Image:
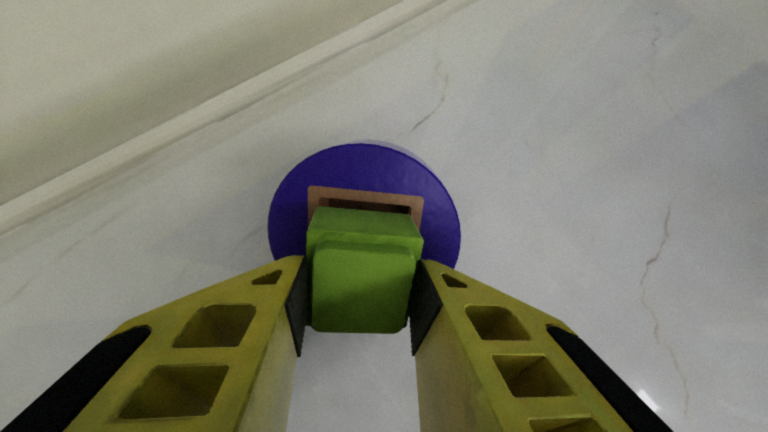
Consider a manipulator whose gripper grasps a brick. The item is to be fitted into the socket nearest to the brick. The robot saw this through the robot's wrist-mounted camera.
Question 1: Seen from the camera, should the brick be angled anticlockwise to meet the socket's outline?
Yes
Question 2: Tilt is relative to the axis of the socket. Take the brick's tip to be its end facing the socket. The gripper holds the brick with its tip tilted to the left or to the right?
The tip is tilted to the left.
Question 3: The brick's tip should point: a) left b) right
b
